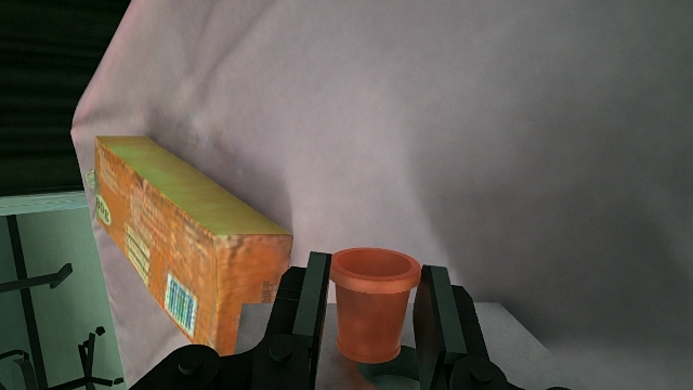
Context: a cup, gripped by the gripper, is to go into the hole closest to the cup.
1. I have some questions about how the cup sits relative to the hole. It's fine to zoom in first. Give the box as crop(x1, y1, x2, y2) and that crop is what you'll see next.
crop(180, 120, 450, 390)
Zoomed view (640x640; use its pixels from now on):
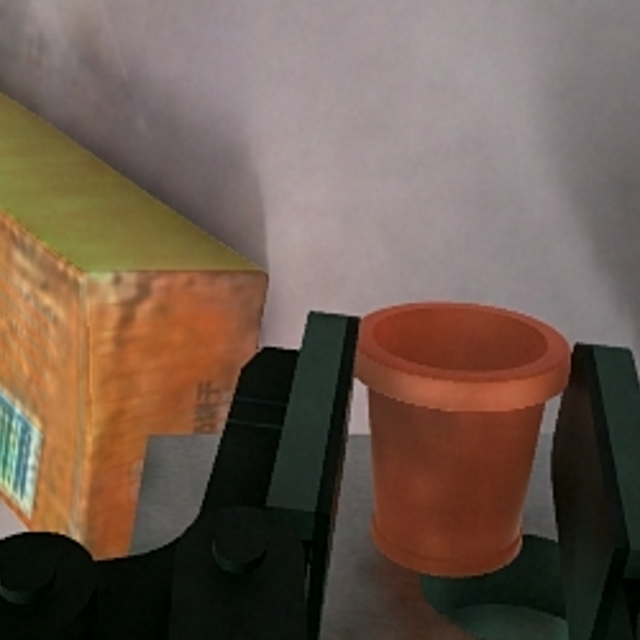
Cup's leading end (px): [446, 536]
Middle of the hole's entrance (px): [519, 584]
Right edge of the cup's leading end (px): [521, 545]
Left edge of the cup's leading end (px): [371, 527]
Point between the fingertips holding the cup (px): [459, 417]
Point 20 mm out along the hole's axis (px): [533, 445]
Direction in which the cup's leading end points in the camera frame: [-0.05, 0.97, 0.22]
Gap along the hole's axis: 1.9 mm
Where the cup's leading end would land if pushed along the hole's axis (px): [445, 548]
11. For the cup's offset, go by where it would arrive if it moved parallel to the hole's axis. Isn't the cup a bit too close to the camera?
No
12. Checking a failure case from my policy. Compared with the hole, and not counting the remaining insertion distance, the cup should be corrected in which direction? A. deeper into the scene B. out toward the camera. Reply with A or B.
B
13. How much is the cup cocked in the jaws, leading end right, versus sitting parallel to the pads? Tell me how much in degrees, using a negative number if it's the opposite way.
4
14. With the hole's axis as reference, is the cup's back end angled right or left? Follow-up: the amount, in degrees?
0°
